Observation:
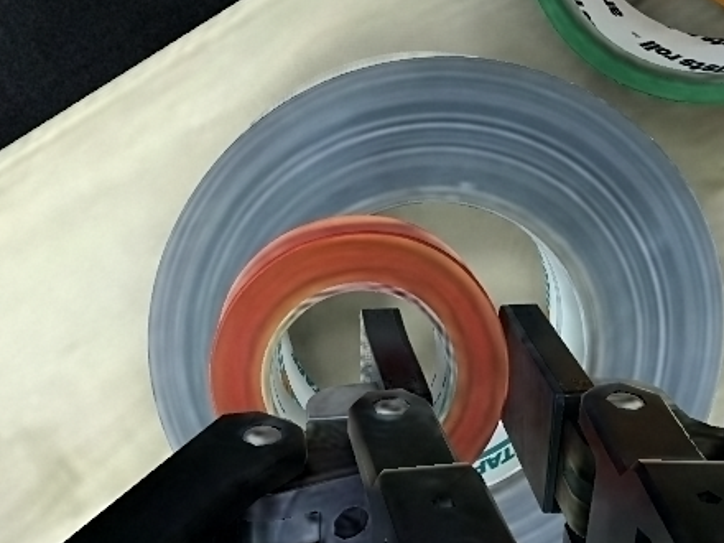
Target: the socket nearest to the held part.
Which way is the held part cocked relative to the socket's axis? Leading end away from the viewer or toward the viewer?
Away

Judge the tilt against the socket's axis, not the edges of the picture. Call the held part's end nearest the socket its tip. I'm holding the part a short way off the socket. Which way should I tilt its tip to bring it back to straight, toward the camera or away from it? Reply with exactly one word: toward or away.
toward
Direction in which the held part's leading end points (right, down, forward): [-0.01, -0.28, 0.96]
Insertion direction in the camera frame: [0.06, -0.34, 0.94]

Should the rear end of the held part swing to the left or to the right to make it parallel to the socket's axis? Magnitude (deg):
5 degrees left

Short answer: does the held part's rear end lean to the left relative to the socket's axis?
No
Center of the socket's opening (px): (428, 358)

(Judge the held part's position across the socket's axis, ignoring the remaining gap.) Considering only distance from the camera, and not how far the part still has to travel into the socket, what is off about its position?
It is too close to the camera

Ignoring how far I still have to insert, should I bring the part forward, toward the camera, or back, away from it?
I should bring it back.
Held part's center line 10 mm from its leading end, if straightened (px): (354, 367)
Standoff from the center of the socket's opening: 38.6 mm
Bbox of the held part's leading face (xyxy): [218, 215, 489, 474]
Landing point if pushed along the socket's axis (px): (354, 295)
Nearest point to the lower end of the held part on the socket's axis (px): (442, 424)
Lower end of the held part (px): (354, 349)
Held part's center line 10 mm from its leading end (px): (358, 364)
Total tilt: 6 degrees
